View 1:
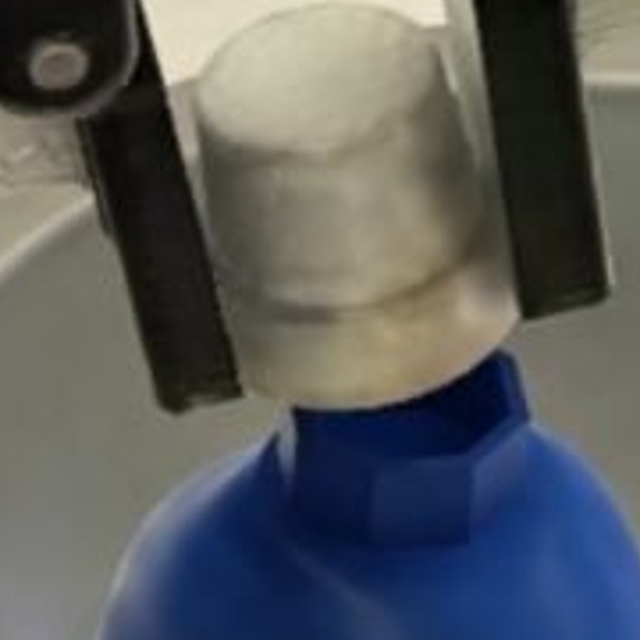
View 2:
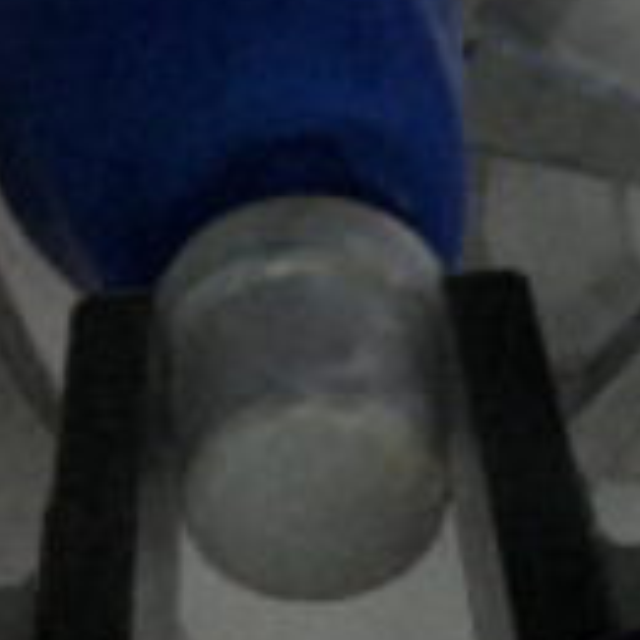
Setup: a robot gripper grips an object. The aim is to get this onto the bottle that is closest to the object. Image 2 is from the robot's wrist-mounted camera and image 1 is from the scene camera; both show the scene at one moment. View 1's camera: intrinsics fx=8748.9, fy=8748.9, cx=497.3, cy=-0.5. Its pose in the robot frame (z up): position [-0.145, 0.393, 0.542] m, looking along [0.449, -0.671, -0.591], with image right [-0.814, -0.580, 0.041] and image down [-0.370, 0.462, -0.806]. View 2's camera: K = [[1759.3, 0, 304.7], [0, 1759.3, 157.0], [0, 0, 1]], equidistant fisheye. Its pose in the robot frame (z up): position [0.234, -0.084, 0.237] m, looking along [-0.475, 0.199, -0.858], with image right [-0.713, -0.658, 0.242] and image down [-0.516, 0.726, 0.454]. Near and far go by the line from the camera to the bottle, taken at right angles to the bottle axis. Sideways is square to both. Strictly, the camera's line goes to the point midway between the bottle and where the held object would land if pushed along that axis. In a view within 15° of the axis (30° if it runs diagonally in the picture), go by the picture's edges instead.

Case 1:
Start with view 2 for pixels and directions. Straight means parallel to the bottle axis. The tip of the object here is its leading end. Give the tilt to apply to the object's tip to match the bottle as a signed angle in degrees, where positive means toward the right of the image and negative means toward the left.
-11°

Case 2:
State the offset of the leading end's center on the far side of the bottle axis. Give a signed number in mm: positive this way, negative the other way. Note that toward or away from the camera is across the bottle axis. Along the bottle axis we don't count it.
-1.5

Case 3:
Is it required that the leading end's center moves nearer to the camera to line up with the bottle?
no

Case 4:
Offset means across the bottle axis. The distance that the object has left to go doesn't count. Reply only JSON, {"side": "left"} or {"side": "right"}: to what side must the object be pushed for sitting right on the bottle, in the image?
{"side": "right"}

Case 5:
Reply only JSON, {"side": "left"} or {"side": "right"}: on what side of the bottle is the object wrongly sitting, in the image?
{"side": "left"}
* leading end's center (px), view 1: [367, 309]
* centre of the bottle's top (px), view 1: [405, 393]
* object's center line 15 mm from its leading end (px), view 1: [335, 161]
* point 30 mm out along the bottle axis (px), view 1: [418, 86]
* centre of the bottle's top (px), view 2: [316, 274]
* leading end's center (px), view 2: [303, 325]
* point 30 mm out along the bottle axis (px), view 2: [419, 486]
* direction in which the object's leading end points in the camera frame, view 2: [-0.05, -0.47, 0.88]
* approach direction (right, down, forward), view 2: [-0.24, -0.45, 0.86]
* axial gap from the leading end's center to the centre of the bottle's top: 8.1 mm
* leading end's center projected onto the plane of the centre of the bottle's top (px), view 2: [280, 274]
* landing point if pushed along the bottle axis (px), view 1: [364, 391]

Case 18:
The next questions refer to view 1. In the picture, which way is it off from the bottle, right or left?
left
